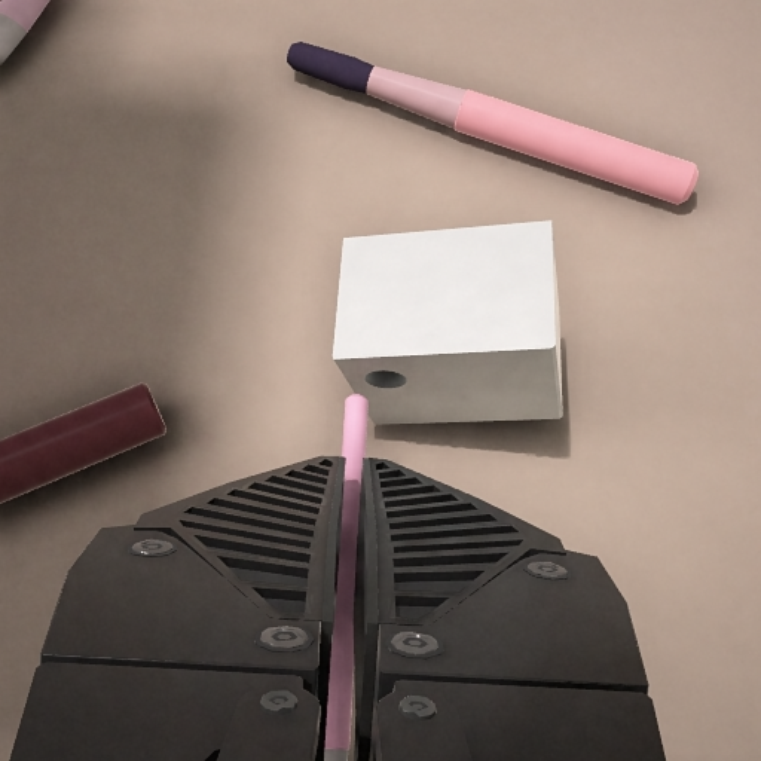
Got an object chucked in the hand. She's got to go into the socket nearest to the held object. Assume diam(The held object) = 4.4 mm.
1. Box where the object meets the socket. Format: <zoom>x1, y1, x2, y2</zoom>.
<zoom>280, 320, 540, 580</zoom>
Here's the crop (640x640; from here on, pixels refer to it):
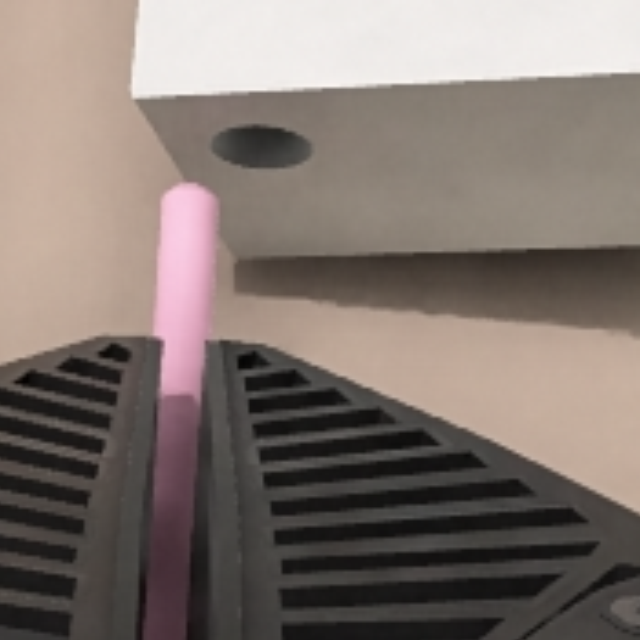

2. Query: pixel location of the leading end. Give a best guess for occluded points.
(191, 191)

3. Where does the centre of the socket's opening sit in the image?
(261, 147)

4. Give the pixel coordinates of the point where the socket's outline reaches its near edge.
(263, 125)

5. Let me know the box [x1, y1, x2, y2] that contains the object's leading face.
[163, 179, 219, 202]

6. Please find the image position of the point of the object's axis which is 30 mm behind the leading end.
(168, 570)

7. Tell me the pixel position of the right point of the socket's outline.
(313, 151)

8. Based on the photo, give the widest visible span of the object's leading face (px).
56 px

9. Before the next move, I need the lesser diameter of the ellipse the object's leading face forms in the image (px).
22 px

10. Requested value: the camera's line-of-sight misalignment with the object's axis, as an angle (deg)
66.3°

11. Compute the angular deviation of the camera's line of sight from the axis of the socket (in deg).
65.4°

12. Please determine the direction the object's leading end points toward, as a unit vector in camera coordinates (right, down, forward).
[0.04, -0.91, 0.42]

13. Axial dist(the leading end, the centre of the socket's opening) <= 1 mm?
no

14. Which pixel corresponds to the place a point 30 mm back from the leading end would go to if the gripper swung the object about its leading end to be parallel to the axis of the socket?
(162, 570)

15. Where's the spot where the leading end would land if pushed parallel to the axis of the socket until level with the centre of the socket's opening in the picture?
(195, 130)

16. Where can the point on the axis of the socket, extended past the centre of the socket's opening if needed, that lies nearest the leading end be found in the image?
(257, 207)

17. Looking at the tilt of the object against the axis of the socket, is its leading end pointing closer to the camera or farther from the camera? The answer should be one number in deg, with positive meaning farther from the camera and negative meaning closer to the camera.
0.4

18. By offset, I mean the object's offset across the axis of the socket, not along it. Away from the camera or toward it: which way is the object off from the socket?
toward

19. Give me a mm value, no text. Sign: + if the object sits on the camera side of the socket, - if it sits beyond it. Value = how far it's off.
2.4

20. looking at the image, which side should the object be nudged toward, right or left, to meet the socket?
right

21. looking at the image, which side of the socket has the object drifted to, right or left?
left
